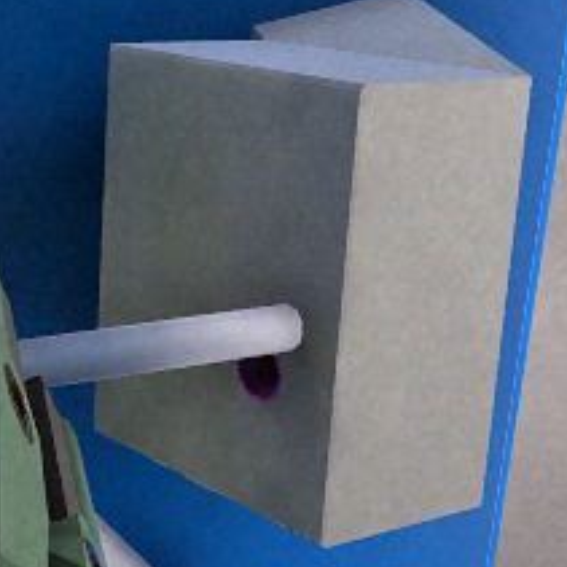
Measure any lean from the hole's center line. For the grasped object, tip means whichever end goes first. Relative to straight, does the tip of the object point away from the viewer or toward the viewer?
toward
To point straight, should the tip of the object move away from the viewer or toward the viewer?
away
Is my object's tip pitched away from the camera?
No.
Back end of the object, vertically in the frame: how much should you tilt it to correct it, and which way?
2°, down
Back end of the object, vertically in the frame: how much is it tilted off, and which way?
2°, up
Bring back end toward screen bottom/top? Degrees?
Toward screen bottom, 2°
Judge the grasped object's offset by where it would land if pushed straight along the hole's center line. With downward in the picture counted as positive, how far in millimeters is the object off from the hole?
-4.8 mm
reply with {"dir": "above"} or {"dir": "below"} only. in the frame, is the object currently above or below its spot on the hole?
{"dir": "above"}
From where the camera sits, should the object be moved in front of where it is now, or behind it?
behind
